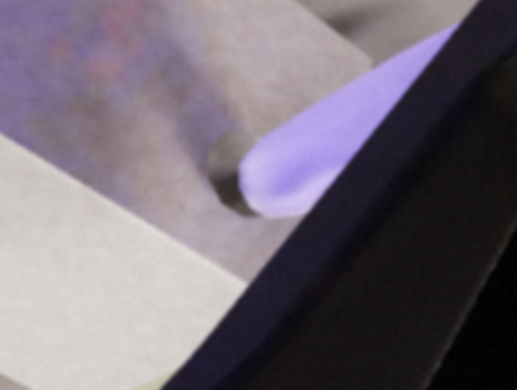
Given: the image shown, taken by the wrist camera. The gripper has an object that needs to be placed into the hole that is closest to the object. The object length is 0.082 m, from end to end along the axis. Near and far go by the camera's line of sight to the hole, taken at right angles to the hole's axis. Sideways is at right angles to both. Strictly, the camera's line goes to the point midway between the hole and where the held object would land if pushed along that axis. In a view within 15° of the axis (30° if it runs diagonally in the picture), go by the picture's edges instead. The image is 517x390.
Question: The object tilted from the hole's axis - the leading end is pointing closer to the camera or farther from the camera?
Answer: farther
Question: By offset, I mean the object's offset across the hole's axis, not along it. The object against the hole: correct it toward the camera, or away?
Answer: away
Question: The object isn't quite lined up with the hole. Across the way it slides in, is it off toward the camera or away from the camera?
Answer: toward
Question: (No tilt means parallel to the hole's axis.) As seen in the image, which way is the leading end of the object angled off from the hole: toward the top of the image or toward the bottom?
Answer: top
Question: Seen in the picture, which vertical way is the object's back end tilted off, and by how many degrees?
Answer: Down, 2°
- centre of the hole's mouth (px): [249, 175]
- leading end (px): [264, 185]
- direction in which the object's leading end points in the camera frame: [-0.67, 0.32, 0.67]
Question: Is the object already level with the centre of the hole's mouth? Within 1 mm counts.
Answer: no
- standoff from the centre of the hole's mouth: 3 mm
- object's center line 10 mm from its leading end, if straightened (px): [342, 141]
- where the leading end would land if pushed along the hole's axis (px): [240, 198]
